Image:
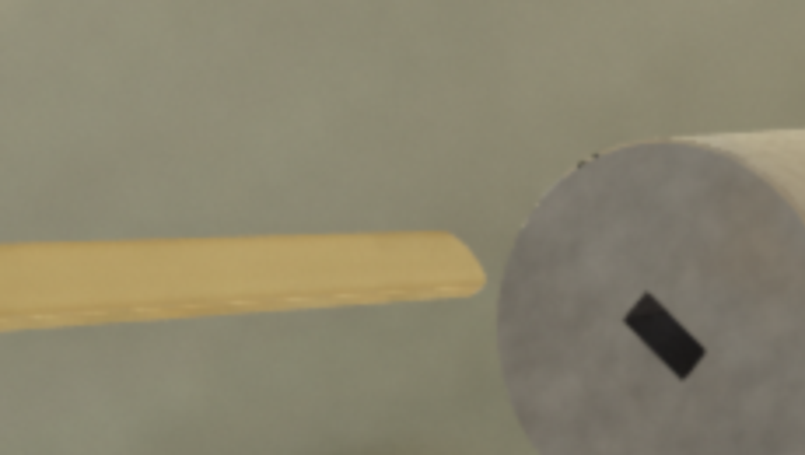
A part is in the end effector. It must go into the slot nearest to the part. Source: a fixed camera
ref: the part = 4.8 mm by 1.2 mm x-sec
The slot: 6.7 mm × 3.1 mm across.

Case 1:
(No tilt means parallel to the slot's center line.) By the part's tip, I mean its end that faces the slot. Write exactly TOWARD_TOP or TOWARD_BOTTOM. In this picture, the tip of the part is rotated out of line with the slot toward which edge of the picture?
TOWARD_BOTTOM
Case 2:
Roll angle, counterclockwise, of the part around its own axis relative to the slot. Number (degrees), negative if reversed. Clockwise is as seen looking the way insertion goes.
-8
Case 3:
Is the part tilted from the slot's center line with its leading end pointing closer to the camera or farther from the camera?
Farther
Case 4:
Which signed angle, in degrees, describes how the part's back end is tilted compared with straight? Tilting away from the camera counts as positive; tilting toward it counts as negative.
-4°
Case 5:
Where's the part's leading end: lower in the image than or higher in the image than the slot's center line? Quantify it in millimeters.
Higher, 7.3 mm
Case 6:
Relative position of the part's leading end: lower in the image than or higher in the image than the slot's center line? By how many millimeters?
Higher, 7.3 mm
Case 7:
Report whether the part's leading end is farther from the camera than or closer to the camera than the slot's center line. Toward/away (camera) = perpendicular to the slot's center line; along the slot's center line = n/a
Farther
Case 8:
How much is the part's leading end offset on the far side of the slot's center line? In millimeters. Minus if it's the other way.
1.4
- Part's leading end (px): (469, 262)
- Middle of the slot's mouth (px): (664, 335)
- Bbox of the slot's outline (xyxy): [622, 290, 707, 381]
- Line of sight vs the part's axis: 28°
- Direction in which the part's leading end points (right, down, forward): [0.33, -0.03, 0.94]
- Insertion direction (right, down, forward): [0.39, -0.08, 0.92]
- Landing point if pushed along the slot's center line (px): (631, 241)
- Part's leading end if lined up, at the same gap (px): (505, 367)
